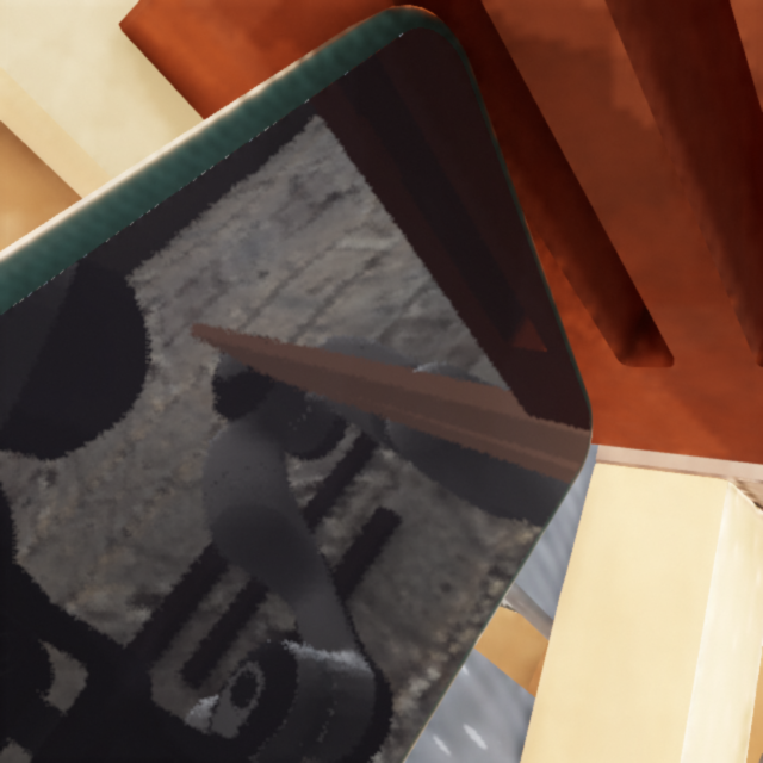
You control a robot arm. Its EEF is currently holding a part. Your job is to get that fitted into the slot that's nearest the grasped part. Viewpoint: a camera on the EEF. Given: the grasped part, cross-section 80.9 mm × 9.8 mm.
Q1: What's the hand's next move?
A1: Swing the part's tail end 11° to the right and 8° further from the camera, pivoting on its leading end. Twist it 3° anticlockwise, as seen from its tail end. Shift the part 2.8 mm to the right and 4.6 mm nearer to the camera. Then guide it straight in.

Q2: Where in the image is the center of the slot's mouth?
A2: [559, 213]

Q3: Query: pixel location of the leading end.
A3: [519, 256]

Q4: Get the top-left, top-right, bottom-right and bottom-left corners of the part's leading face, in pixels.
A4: [410, 42], [462, 21], [599, 415], [555, 408]

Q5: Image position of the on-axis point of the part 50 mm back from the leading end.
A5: [320, 487]

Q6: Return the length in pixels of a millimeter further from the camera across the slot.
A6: 4.5

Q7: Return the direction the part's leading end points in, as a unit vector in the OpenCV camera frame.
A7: [0.59, -0.66, 0.46]

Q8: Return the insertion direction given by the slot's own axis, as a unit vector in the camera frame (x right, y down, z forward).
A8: [0.45, -0.82, 0.36]

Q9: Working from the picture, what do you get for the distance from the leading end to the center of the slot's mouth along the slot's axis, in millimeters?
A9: 7.2 mm

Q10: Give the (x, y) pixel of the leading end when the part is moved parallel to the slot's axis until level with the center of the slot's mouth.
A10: [534, 224]

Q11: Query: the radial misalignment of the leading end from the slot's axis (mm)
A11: 5.3 mm
